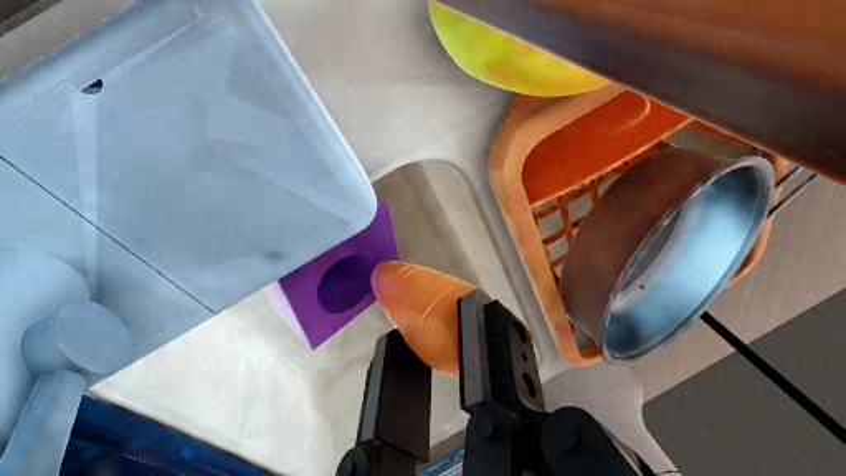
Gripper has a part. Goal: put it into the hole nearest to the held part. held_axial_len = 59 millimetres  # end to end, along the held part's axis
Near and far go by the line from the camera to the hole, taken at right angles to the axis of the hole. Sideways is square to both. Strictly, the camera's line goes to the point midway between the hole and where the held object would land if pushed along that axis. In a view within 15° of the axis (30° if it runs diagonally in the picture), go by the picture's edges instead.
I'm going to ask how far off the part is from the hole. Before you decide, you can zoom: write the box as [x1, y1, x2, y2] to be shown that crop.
[260, 150, 500, 390]
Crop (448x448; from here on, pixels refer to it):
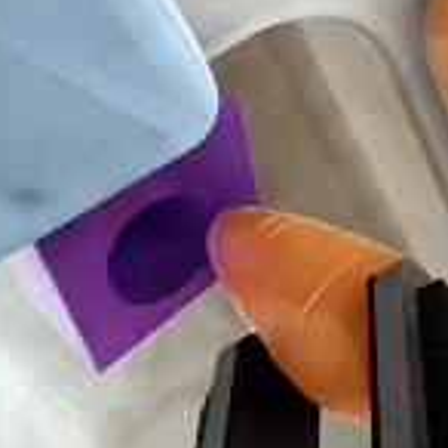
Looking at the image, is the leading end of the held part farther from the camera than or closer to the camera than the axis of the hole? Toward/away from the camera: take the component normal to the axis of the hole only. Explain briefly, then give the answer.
Leading end at (217, 224), hole at (164, 249)
Gap along the axis ≈ 0.3 mm
Pushed straight in, it lands at (216, 223)
Its miss has a component of 25.1 px farther from the camera
Scale that way ≈ 2.96 px/mm
Offset = 25.1 / 2.96 = 8.5 mm
Answer: farther
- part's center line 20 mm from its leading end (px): (280, 270)
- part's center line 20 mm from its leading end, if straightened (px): (280, 271)
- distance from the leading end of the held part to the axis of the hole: 13.9 mm
